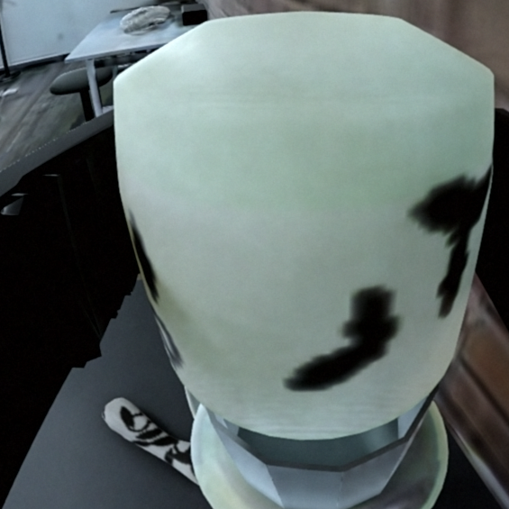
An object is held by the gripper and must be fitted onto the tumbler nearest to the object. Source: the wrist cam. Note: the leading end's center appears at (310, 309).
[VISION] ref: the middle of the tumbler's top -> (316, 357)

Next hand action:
Tilt the object's upper end 6.1° toward the camera, pivoting on its leading end. Shift the object 1.3 mm right and 5.1 mm toward the camera. Then guide it straight on.
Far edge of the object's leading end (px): (310, 229)
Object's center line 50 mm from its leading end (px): (303, 83)
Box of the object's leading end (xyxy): [165, 229, 457, 439]
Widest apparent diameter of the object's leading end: 292 px
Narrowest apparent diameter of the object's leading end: 210 px
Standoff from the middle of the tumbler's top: 12.6 mm
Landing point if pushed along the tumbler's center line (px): (311, 340)
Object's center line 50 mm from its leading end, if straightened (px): (308, 92)
